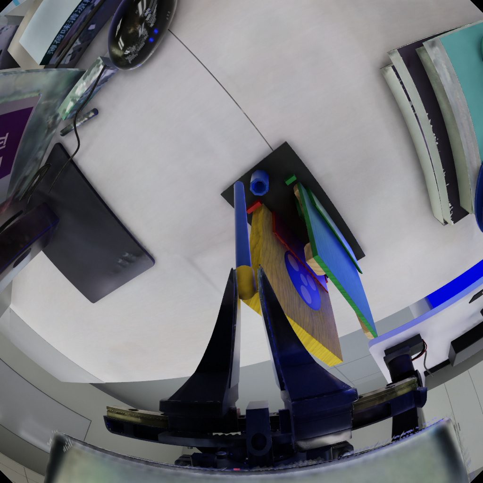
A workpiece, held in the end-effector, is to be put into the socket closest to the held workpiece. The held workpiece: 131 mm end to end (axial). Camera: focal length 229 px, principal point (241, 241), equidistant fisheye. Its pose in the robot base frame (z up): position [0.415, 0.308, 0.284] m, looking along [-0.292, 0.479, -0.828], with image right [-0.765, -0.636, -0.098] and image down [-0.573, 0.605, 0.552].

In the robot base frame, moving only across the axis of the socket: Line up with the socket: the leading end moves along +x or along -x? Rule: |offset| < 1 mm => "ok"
-x

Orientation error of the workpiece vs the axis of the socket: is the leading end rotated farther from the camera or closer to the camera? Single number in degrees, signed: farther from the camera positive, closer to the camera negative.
-6

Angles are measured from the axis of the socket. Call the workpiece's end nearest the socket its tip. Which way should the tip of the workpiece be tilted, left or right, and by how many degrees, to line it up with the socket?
Right, 9 degrees

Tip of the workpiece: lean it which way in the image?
Right

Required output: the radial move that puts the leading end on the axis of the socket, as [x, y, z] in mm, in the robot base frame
[-17.2, -10.7, 0.0]

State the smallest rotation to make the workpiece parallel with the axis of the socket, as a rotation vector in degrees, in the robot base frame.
[1, 11, 0]

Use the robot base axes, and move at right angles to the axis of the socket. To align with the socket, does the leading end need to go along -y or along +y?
-y
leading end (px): (238, 184)
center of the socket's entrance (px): (259, 187)
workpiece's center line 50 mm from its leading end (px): (240, 212)
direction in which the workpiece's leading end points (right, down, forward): [-0.04, -0.66, 0.75]
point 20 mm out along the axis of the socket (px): (258, 194)

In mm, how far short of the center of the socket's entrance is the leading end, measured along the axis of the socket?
Unclear from this far: probably 0 to 7 mm. A closer look would settle it.
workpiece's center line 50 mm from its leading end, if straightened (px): (231, 205)
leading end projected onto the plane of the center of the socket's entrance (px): (238, 183)
